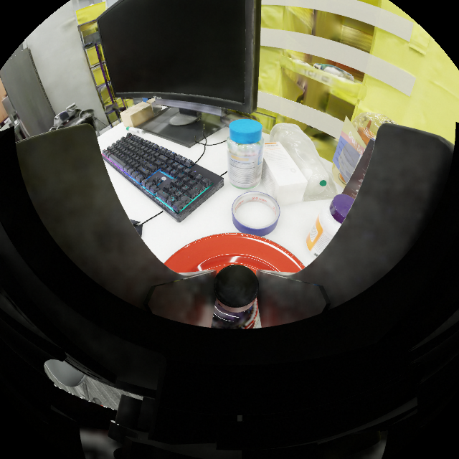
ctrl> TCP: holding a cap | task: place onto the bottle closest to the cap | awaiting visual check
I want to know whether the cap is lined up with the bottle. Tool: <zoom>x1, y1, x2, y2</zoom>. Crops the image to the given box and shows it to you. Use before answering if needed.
<zoom>180, 230, 280, 330</zoom>
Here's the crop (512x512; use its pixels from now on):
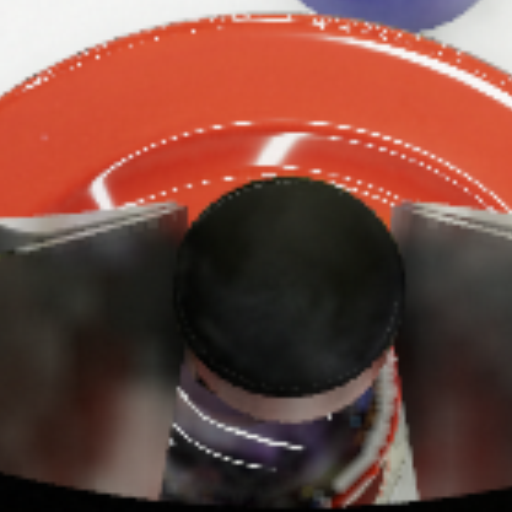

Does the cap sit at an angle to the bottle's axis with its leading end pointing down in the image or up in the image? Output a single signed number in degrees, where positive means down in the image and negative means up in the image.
-1

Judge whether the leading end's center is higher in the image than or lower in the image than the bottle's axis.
Lower

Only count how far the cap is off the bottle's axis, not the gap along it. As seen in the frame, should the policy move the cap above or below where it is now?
Above

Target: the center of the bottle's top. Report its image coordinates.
[236, 346]

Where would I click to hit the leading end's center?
[289, 322]

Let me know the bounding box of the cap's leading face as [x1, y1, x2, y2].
[184, 226, 393, 423]

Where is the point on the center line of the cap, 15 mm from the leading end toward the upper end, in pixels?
[289, 292]

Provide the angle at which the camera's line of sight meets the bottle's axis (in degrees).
13

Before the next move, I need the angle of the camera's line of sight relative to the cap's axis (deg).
14

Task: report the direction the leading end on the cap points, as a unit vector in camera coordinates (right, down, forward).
[0.03, 0.54, 0.84]

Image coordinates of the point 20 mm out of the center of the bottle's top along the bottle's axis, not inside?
[228, 313]

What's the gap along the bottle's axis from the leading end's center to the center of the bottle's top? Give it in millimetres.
Can't tell exactly from nearly end-on: about 23 to 40 mm. A side view would settle it.

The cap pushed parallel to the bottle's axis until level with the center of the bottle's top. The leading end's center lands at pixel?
[289, 363]

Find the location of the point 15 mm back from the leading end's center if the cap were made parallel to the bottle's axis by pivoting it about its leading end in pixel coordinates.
[289, 290]

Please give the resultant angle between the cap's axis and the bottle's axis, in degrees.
1
